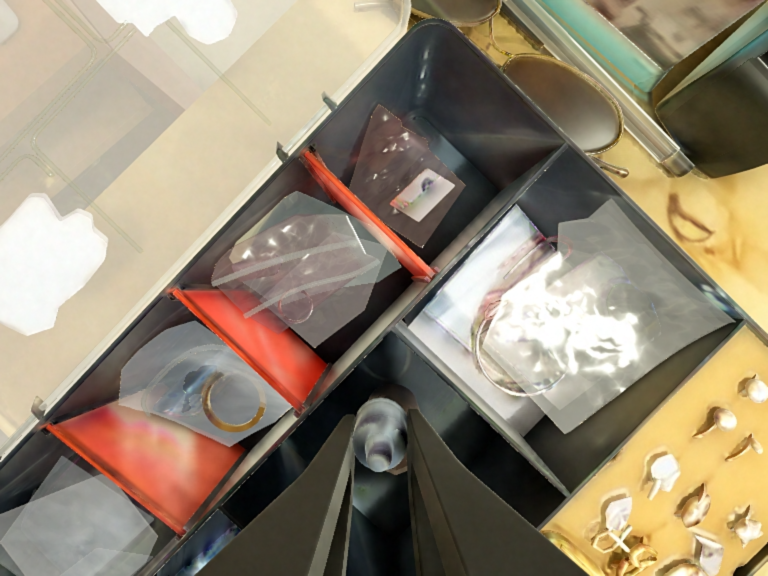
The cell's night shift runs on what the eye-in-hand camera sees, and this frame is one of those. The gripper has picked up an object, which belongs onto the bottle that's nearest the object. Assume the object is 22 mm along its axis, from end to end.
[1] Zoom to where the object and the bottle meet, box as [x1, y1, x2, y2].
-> [300, 340, 460, 500]
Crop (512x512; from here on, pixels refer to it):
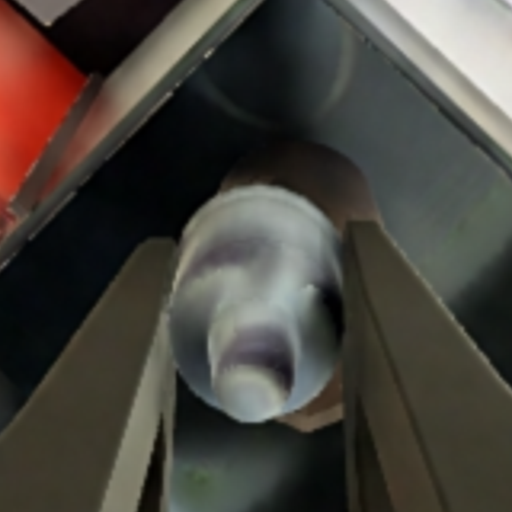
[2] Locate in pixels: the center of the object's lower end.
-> [261, 269]
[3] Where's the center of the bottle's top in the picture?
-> [307, 367]
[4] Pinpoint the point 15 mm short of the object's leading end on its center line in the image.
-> [257, 345]
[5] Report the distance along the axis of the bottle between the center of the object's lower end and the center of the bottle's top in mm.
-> 0.9 mm
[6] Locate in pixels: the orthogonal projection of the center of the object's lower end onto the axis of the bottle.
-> [307, 372]
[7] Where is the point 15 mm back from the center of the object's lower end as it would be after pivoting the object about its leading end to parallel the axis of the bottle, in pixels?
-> [260, 346]
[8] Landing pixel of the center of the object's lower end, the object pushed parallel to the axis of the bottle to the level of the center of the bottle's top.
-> [261, 265]
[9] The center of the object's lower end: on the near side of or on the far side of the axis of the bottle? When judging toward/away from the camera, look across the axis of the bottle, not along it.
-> near side
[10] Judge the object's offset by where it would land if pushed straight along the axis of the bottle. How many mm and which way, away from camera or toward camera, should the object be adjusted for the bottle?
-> 10.3 mm away from the camera.
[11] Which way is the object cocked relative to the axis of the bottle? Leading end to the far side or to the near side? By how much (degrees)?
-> 0°
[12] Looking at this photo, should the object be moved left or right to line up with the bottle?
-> It should be moved right.
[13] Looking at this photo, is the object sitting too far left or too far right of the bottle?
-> It's sitting too far left.
